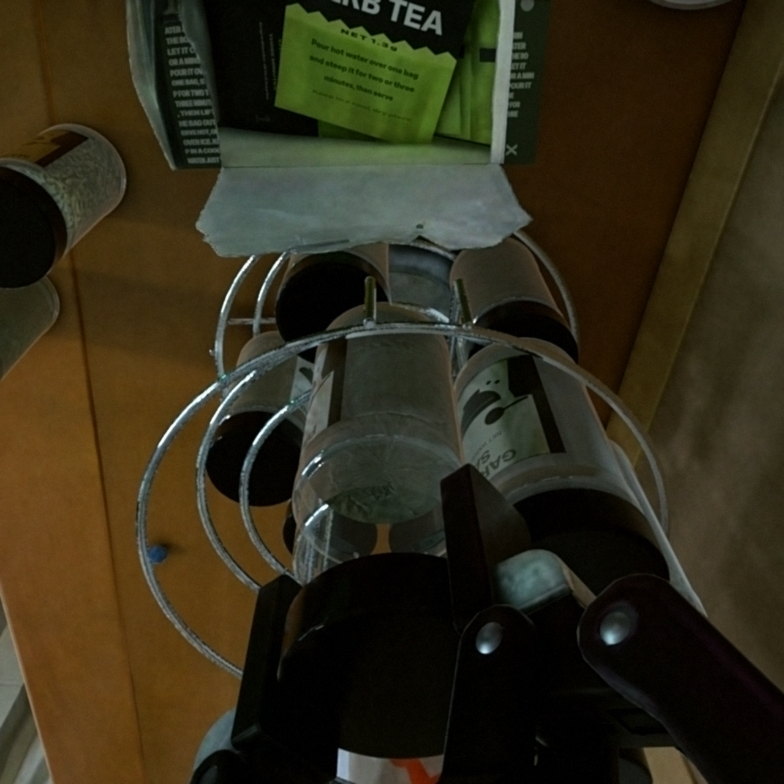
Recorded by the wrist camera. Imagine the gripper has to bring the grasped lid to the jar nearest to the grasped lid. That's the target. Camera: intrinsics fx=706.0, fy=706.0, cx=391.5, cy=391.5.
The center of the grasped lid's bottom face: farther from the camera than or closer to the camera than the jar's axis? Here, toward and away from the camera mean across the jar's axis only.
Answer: closer
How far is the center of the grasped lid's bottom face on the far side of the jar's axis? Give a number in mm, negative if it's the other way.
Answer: -2.5
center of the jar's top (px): (382, 510)
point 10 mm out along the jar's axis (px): (382, 540)
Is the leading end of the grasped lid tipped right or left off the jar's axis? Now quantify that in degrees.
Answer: 1 degree right
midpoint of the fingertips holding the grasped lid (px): (388, 547)
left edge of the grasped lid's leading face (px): (285, 633)
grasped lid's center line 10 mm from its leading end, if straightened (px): (401, 679)
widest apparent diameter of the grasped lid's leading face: 230 px
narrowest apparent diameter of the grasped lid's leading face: 152 px
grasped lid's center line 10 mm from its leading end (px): (401, 679)
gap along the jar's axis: 38.2 mm
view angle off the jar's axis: 42 degrees
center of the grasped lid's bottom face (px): (400, 633)
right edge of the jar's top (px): (473, 509)
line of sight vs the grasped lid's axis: 51 degrees
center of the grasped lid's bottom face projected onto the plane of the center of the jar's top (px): (397, 502)
